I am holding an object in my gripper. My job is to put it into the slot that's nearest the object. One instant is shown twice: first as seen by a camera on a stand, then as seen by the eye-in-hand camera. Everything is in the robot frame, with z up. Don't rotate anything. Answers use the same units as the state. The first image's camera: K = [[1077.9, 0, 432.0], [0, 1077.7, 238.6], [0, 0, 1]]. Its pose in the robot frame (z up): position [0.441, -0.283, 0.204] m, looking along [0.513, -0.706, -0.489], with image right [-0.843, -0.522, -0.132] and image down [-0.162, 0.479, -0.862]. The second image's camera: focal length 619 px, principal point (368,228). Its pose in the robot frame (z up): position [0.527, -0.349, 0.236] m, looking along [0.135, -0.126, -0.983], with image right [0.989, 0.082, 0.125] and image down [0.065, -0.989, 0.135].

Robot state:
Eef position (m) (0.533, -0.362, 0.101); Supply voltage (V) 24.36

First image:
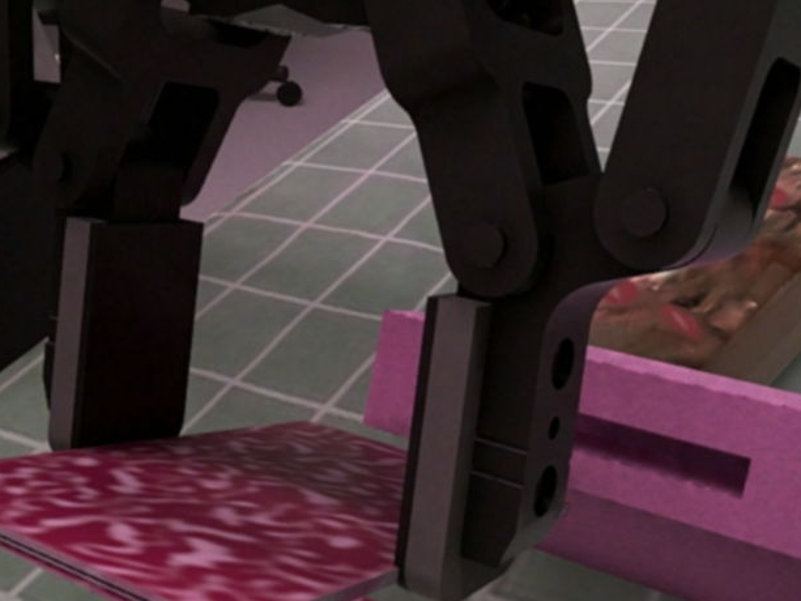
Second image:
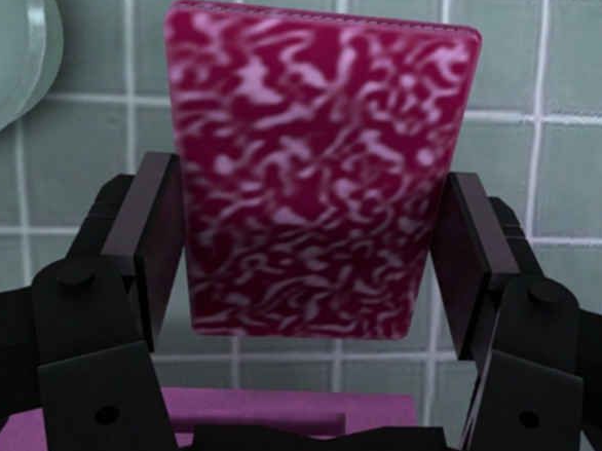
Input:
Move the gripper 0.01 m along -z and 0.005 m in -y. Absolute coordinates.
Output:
(0.533, -0.367, 0.091)

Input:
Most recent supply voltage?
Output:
24.36 V

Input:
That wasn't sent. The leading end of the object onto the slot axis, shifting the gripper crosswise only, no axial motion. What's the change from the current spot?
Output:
(-0.016, -0.004, 0.006)
